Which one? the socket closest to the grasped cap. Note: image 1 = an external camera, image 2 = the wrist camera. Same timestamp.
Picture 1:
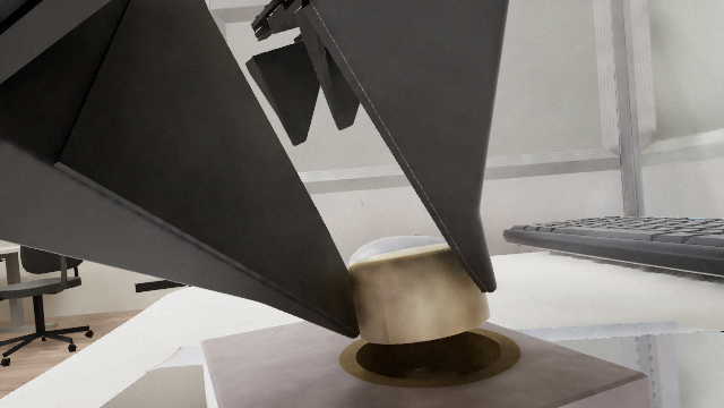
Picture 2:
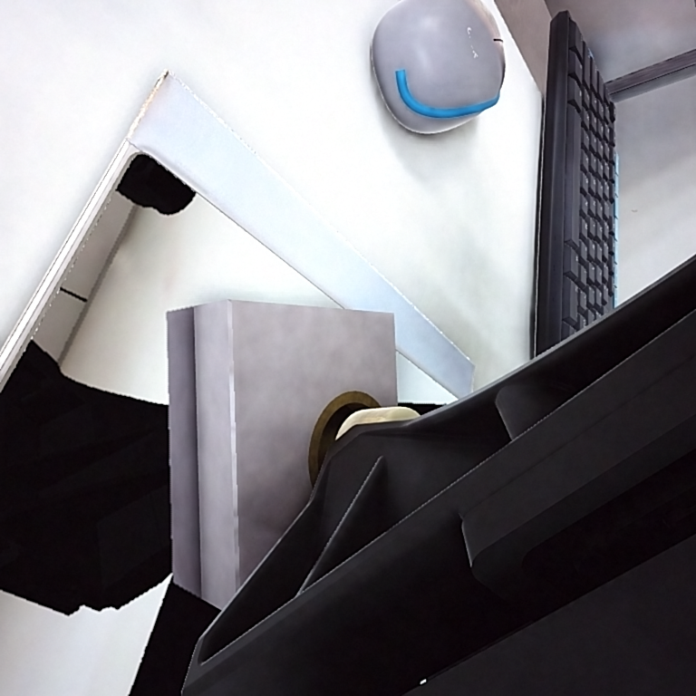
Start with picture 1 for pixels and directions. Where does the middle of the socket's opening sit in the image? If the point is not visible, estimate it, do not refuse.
(427, 350)
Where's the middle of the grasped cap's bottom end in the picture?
(424, 324)
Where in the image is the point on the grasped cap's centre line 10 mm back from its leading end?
(416, 281)
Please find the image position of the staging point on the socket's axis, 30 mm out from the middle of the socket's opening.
(416, 220)
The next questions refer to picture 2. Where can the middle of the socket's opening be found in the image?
(354, 453)
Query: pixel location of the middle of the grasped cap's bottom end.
(367, 456)
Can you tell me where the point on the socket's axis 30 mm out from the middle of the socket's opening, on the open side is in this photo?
(431, 463)
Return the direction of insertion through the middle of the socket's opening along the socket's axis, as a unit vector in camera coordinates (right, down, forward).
[-0.73, 0.05, 0.68]
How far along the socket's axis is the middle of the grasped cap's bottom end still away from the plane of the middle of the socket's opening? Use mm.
6 mm
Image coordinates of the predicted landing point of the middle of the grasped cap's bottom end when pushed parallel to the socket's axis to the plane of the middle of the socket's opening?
(353, 454)
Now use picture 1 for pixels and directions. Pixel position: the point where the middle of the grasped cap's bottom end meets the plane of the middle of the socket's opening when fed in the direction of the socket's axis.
(426, 351)
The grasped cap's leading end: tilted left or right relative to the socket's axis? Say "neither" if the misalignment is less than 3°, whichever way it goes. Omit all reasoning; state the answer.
Right
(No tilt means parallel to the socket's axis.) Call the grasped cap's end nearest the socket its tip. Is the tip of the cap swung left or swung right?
It's swung right.
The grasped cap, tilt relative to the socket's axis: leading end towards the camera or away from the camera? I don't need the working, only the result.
Towards
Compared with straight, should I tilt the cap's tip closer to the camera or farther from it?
Farther from the camera.
